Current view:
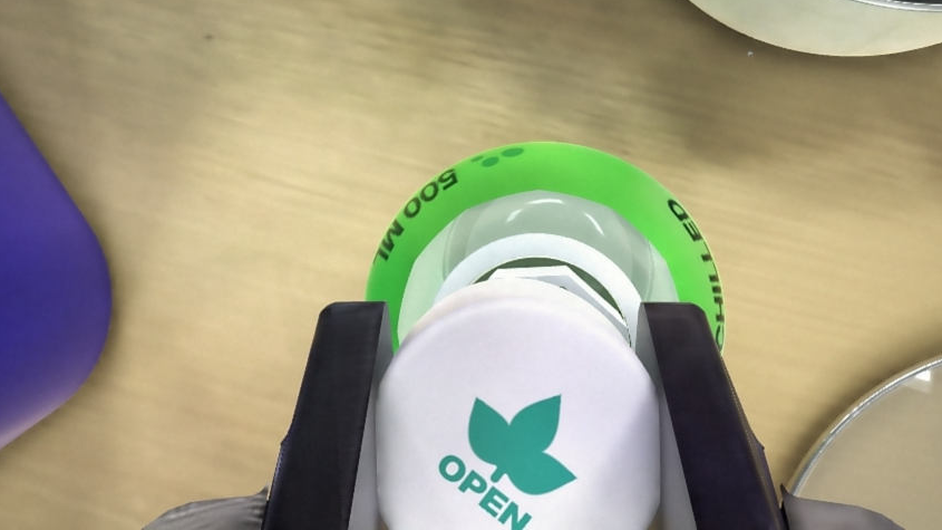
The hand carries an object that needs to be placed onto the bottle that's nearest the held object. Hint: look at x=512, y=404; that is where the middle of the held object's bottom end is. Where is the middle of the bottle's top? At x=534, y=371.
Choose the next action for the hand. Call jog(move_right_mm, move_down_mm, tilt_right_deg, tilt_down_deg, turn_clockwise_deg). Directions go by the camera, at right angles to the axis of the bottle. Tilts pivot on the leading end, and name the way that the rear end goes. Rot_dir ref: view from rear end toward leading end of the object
jog(2.4, -3.3, -3, 0, 0)

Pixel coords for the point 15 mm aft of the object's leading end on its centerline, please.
x=514, y=435

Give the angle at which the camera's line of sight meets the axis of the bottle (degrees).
10

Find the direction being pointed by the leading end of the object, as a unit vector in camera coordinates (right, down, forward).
[0.05, 0.00, 1.00]

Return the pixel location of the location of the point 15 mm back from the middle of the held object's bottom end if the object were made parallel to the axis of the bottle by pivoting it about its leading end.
x=506, y=435

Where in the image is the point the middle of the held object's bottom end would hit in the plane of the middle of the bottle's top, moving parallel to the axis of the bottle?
x=514, y=398

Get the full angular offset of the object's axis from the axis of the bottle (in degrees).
3
